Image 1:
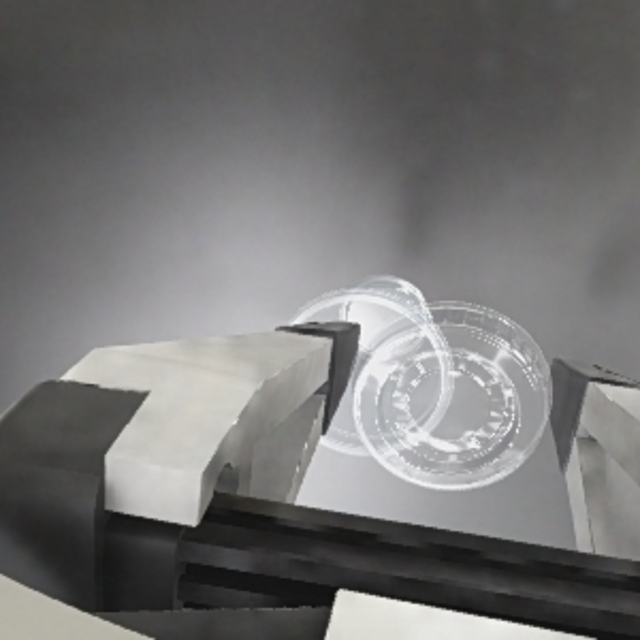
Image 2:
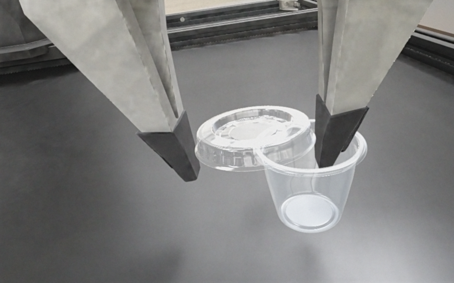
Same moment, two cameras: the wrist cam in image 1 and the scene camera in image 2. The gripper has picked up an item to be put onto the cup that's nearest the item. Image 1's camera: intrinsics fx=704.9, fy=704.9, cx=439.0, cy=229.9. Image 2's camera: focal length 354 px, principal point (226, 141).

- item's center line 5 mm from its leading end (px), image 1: (448, 406)
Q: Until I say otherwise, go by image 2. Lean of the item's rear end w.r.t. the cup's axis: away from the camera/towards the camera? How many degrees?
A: 4.2° away
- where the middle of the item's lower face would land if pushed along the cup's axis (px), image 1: (450, 388)
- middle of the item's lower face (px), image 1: (449, 394)
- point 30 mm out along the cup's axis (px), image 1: (335, 449)
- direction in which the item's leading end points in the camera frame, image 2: [0.14, 0.91, 0.40]
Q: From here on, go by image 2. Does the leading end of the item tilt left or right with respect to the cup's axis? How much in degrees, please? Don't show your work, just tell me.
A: 1.6° right
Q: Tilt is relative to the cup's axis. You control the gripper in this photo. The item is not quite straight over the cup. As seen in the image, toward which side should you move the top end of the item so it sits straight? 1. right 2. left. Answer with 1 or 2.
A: 1
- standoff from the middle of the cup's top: 2.8 mm
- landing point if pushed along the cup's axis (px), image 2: (254, 147)
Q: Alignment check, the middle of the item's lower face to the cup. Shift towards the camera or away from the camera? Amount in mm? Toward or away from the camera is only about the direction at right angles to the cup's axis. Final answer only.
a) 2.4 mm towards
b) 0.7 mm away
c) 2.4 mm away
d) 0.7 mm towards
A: c
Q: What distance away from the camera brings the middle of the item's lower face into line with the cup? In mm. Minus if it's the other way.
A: 2.4
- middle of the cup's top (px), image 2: (307, 142)
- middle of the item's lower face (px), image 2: (254, 141)
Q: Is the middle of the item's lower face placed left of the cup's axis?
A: yes
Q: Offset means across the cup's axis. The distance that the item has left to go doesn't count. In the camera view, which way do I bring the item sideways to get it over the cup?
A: To the right
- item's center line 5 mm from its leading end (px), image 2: (252, 129)
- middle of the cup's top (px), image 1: (361, 377)
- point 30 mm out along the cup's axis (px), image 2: (306, 68)
